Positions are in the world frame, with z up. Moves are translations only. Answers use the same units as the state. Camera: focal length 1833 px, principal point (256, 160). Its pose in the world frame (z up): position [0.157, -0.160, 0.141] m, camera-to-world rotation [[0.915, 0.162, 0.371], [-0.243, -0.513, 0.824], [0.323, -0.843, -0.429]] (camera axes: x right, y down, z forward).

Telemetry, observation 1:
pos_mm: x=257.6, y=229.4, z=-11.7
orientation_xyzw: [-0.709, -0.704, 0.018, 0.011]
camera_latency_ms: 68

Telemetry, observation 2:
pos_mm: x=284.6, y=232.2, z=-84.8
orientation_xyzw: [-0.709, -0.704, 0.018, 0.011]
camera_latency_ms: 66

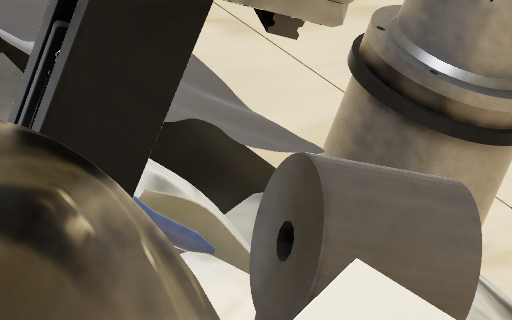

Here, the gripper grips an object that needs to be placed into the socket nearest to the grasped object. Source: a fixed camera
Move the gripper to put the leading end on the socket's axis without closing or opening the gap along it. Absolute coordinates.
x=284.6, y=238.1, z=-81.7
